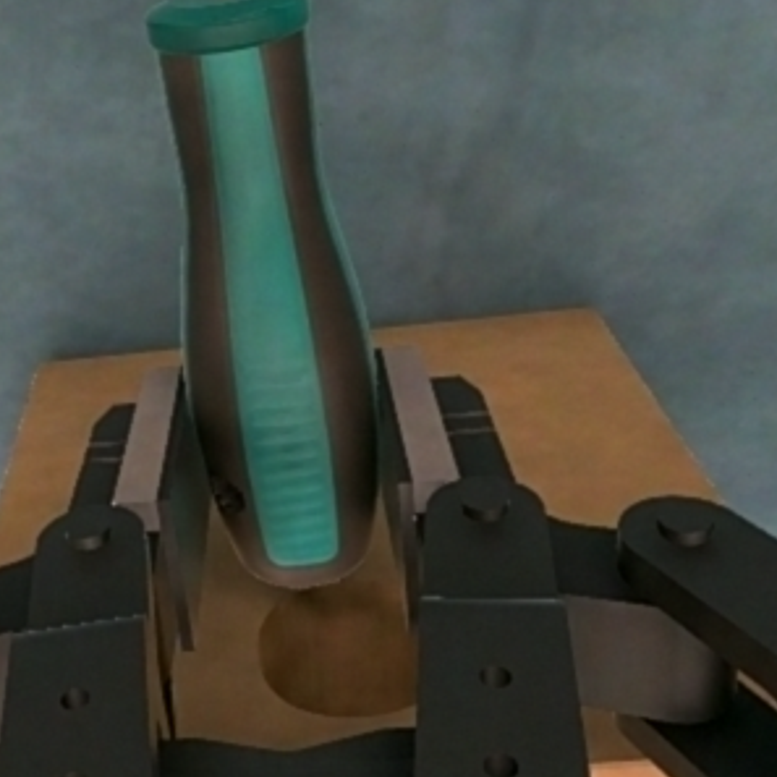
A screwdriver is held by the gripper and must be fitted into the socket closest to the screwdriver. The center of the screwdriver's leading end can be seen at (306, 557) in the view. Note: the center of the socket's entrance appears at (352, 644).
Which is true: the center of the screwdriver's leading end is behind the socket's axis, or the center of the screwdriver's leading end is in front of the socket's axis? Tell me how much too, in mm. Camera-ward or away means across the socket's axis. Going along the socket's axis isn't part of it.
in front, 0.7 mm
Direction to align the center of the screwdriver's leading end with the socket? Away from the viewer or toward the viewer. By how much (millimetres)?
away, 0.7 mm
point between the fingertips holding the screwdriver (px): (288, 437)
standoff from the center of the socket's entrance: 17.9 mm
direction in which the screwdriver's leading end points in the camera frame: [0.17, 0.88, 0.45]
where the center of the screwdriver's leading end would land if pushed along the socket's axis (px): (316, 649)
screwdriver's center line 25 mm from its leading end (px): (285, 412)
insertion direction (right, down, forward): [0.13, 0.88, 0.45]
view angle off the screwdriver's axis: 51°
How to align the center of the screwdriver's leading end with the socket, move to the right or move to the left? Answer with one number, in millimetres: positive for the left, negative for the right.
-5.6
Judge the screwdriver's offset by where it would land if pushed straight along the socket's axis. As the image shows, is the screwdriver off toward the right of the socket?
No
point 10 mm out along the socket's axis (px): (348, 593)
